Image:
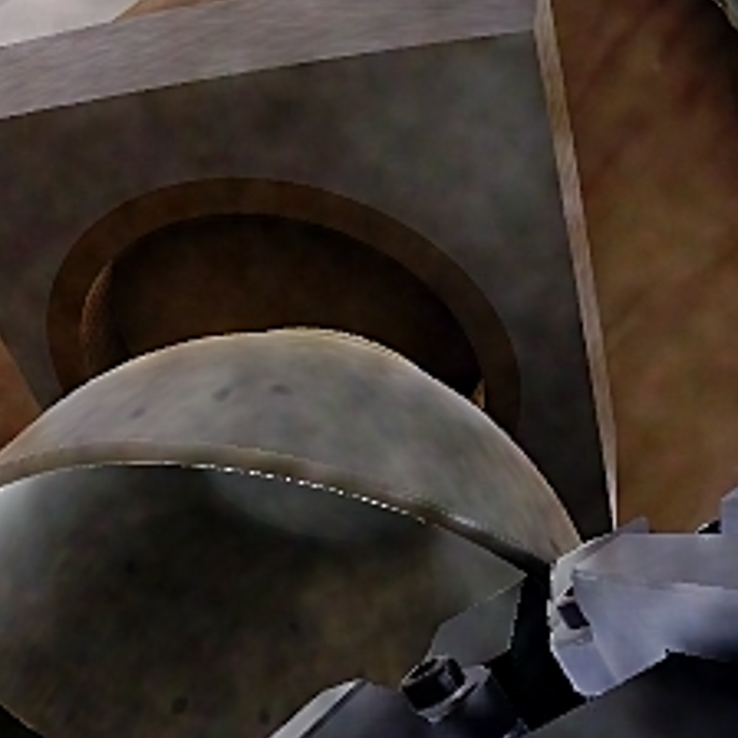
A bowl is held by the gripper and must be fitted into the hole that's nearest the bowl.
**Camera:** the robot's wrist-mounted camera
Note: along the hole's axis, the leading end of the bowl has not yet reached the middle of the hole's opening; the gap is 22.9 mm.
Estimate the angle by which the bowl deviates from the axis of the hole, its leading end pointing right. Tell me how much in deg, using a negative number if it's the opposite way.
-1

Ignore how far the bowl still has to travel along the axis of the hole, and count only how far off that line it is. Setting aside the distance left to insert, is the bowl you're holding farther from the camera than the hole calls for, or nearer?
Nearer

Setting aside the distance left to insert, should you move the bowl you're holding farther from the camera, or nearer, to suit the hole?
Farther
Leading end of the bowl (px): (325, 427)
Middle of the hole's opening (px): (275, 385)
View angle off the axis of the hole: 46°
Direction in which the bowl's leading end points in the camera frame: [0.06, -0.65, 0.76]
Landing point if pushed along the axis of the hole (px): (345, 346)
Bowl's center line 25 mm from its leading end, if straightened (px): (299, 530)
